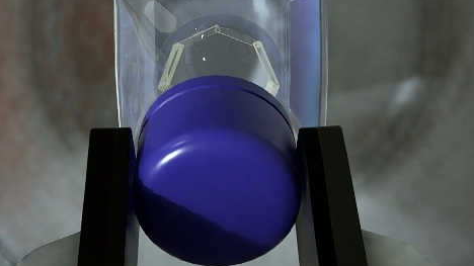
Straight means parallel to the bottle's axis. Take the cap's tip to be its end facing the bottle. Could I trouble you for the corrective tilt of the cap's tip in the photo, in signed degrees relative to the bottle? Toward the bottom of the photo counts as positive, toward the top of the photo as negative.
+23°

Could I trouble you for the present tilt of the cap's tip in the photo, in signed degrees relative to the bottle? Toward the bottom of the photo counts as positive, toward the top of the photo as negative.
-23°

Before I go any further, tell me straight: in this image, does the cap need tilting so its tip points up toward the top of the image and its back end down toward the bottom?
No

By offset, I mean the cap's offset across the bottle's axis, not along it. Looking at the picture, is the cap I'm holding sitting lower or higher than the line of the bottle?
lower
